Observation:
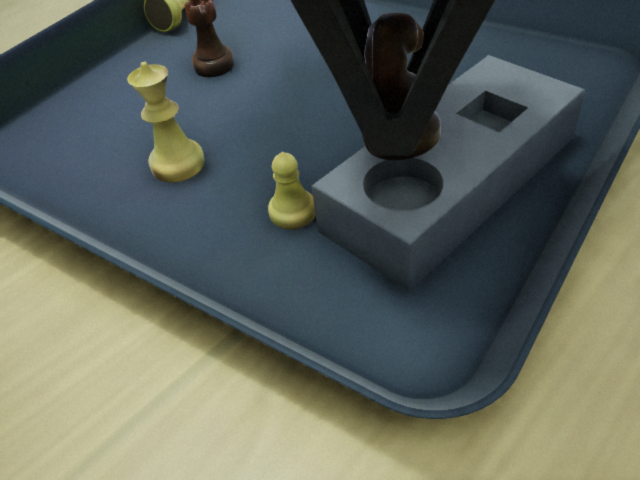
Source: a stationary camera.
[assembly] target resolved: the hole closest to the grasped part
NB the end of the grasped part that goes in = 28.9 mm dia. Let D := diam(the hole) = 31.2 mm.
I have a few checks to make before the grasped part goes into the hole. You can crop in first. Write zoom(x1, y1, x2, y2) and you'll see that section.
zoom(230, 0, 570, 340)
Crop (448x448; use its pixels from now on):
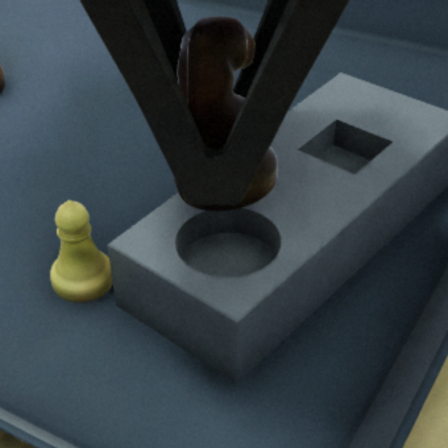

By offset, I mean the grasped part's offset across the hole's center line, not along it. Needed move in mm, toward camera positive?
3 mm

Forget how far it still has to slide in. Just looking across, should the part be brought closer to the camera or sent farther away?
closer

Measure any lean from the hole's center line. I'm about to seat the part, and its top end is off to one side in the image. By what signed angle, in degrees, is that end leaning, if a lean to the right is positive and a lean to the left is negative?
-7°

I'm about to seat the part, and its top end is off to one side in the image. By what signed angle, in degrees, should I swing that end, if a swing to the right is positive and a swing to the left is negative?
7°

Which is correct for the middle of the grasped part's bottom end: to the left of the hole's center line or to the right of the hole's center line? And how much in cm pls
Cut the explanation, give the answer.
0.0 cm

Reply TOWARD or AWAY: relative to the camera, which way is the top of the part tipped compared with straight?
AWAY

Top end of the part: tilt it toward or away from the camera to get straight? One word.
toward

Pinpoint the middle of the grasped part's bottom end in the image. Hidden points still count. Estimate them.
(227, 183)

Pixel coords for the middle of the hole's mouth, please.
(227, 240)

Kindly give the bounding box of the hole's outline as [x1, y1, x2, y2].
[175, 207, 281, 277]

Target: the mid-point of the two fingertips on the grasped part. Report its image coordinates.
(216, 179)

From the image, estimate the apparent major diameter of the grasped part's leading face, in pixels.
101

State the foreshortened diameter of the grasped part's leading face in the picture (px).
53

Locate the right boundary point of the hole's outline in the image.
(281, 240)

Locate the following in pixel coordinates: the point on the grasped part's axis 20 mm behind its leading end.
(217, 120)

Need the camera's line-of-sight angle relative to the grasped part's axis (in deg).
58

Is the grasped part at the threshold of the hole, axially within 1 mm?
No

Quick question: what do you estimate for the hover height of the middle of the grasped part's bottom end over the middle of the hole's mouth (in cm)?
1.9

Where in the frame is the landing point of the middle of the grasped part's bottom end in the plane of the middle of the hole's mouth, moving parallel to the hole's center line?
(227, 234)

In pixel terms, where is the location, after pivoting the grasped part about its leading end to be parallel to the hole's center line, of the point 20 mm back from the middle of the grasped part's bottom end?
(227, 123)
